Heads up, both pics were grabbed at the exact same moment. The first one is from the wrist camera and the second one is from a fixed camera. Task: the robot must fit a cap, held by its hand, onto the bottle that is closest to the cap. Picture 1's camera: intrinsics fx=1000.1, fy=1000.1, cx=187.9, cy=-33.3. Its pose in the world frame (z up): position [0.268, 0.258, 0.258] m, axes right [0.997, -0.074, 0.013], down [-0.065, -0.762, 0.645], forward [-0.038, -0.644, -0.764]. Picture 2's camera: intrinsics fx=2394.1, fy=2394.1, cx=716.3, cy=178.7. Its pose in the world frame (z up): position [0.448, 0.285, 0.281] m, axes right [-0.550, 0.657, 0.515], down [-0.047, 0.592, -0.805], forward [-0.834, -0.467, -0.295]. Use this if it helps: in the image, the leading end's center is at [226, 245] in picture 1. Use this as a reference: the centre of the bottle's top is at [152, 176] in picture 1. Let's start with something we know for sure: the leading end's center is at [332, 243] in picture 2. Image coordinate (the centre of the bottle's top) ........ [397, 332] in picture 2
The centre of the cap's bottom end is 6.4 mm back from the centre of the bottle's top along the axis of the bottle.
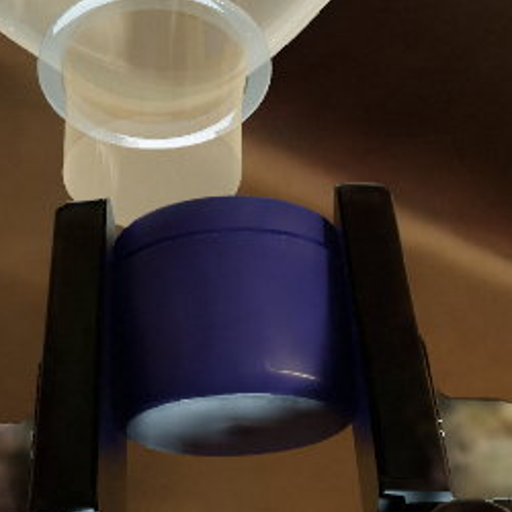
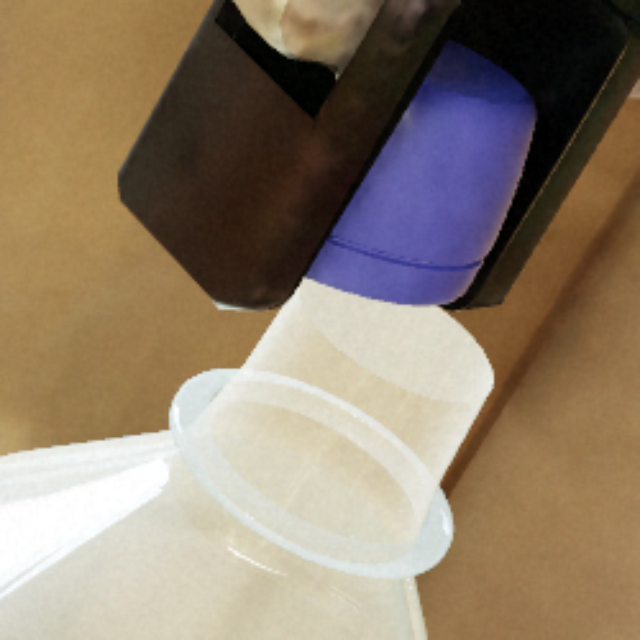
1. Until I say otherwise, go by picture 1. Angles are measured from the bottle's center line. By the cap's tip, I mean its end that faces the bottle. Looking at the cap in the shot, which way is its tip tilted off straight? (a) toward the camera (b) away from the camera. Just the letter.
a
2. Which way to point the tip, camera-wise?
Away from the camera.
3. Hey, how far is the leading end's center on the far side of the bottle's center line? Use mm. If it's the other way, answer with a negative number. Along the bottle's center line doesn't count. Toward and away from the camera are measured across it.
6
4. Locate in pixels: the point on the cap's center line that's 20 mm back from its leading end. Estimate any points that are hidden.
[235, 411]
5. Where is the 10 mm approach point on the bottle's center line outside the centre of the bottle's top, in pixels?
[151, 243]
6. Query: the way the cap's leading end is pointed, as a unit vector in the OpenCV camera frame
[-0.03, -0.77, 0.64]
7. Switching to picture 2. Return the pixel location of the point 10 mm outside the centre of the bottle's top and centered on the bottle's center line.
[443, 256]
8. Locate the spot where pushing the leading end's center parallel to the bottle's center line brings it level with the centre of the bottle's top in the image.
[303, 293]
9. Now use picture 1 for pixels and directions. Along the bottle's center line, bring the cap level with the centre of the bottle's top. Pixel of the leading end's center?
[224, 204]
